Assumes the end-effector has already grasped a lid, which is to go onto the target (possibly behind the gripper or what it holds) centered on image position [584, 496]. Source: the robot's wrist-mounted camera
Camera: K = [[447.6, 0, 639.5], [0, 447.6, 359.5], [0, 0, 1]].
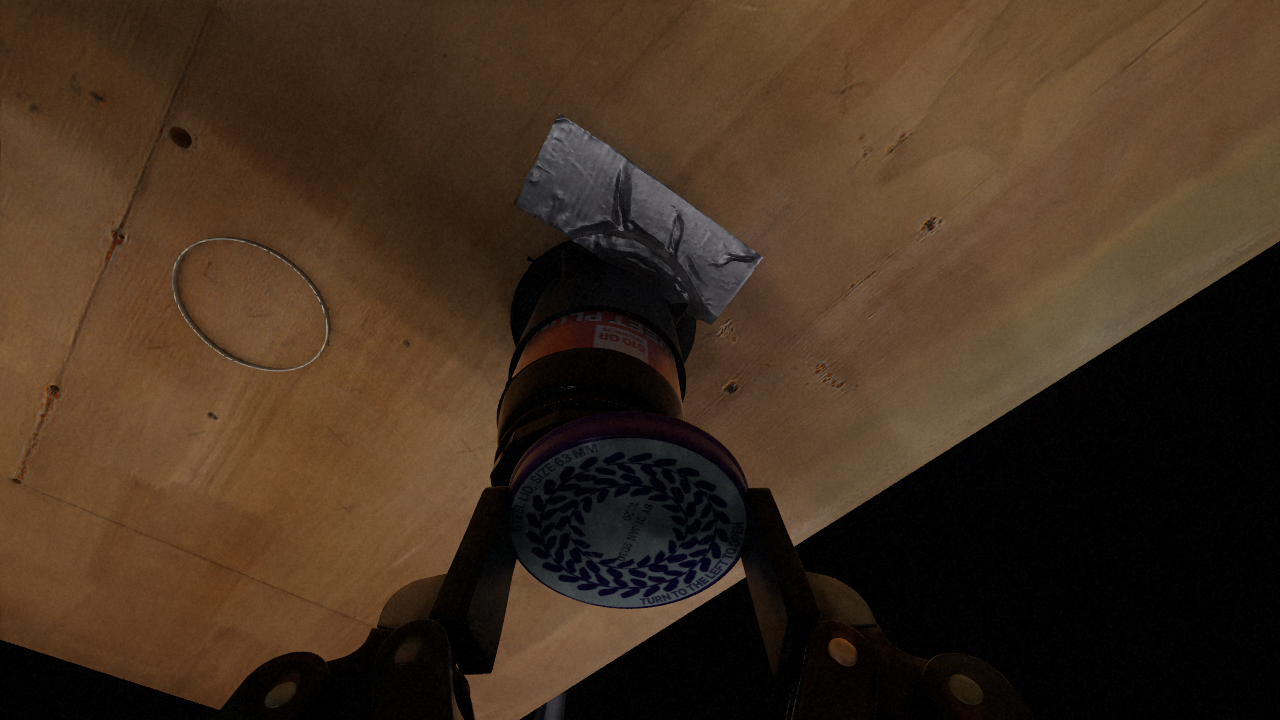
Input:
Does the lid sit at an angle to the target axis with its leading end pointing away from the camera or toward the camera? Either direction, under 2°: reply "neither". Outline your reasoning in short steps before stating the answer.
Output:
If it were straight, the lid would be seen about 47° from end-on
It's seen about 46° from end-on
Its rear end leans 47 - 46 = 1° toward the camera, so its leading end points away from the camera
=> neither
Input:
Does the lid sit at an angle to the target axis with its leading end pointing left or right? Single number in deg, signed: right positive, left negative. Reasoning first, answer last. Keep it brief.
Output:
Leading end at (628, 509)
10 mm back along its center line: (628, 538)
If it were straight, that would be at (628, 538)
The difference has a component of 0.6 px left
At about 3.82 px/mm, that's 0.6 / 3.82 = 0.2 mm
Its rear end leans asin(0.2 / 10) = 1° that way, so its leading end points right
=> +1
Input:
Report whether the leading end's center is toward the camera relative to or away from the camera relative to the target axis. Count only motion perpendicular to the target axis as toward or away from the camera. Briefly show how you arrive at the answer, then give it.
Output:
Leading end at (628, 509), target at (584, 496)
Gap along the axis ≈ 13.9 mm
Pushed straight on, it lands at (629, 474)
Its miss has a component of 24.0 px toward the camera
Scale that way ≈ 2.39 px/mm
Offset = 24.0 / 2.39 = 10.0 mm
=> toward
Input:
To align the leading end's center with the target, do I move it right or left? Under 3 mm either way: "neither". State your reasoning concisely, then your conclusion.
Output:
Leading end at (628, 509), target at (584, 496)
Gap along the axis ≈ 13.9 mm
Pushed straight on, it lands at (629, 474)
Its miss has a component of 42.7 px right
Scale that way ≈ 3.2 px/mm
Offset = 42.7 / 3.2 = 13.3 mm
=> left
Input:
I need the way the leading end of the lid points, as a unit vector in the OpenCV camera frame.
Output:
[-0.01, -0.46, 0.89]
